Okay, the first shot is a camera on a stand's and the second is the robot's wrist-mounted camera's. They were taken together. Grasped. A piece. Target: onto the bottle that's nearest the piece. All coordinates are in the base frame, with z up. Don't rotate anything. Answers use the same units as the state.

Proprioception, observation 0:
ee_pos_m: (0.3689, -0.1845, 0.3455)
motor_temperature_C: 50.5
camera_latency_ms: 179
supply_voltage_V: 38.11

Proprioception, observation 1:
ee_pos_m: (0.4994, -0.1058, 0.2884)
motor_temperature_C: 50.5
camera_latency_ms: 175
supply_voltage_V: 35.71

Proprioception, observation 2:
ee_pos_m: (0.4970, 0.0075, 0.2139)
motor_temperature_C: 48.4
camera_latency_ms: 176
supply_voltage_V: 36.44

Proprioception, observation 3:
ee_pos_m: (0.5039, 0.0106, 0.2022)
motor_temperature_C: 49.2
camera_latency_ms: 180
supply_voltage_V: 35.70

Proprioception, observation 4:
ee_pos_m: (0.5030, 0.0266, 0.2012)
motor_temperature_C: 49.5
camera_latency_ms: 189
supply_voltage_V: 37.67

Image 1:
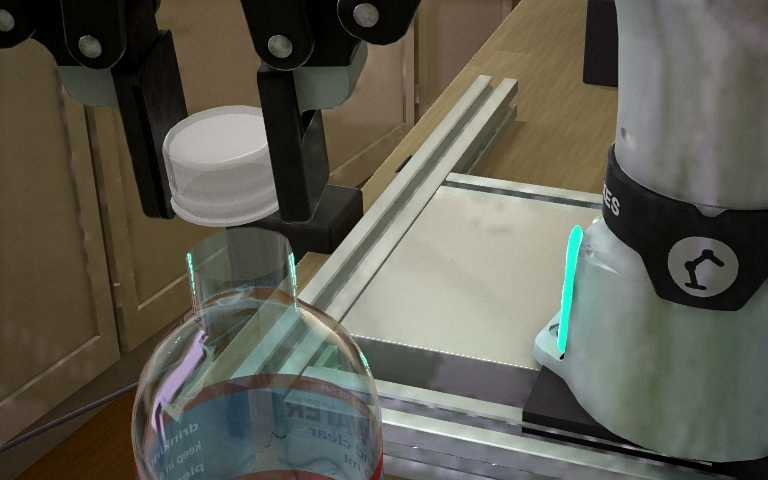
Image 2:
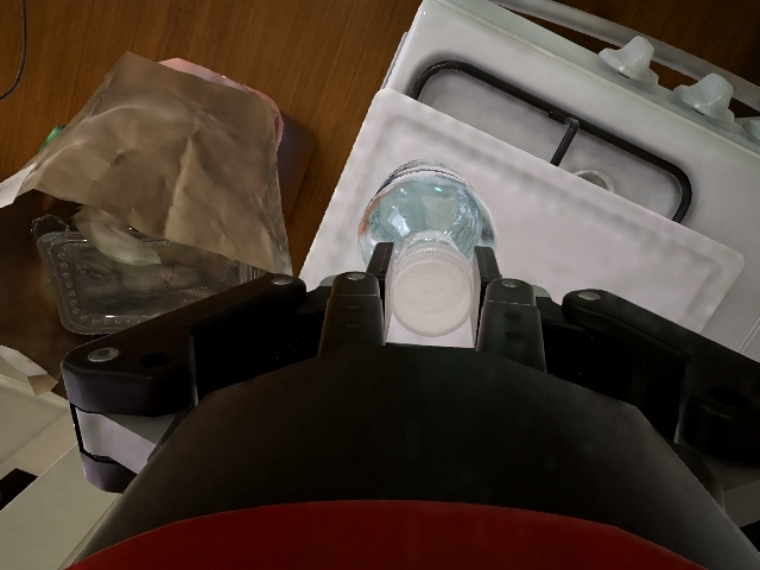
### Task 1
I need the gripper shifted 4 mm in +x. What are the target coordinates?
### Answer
(0.5070, 0.0266, 0.2012)
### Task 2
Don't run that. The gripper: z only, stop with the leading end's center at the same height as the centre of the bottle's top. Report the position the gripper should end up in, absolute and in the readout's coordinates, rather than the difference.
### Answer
(0.5030, 0.0266, 0.1850)
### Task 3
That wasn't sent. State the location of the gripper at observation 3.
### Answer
(0.5039, 0.0106, 0.2022)
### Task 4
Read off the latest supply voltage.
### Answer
37.67 V
